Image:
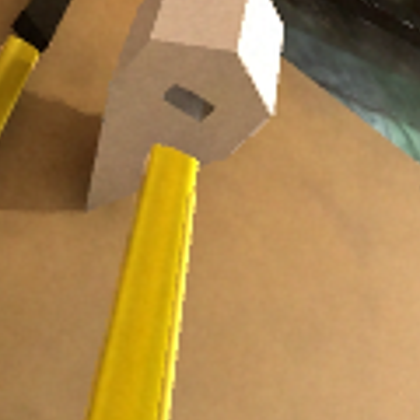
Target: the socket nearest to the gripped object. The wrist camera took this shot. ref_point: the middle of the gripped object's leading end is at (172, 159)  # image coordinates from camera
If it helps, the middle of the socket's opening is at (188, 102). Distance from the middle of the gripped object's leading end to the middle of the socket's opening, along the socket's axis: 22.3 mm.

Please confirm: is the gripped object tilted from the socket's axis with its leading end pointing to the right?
No
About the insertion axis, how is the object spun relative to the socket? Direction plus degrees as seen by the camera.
CCW 13°
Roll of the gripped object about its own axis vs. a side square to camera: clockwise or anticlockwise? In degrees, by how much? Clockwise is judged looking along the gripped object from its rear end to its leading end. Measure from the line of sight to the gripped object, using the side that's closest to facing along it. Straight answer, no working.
12° clockwise
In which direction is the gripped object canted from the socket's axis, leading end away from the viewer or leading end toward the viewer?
Away
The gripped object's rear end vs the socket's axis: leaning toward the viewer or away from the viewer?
Toward
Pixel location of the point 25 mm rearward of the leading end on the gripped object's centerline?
(160, 224)
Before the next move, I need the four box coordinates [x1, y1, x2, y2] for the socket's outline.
[161, 84, 215, 121]
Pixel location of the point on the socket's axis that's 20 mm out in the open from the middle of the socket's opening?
(176, 151)
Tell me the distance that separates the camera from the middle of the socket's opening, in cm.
23.6 cm
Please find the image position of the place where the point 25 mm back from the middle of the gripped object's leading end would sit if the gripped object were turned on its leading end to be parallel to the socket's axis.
(153, 233)
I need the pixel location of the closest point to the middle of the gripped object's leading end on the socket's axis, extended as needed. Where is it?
(174, 157)
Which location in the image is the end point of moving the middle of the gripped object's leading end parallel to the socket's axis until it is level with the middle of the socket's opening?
(186, 103)
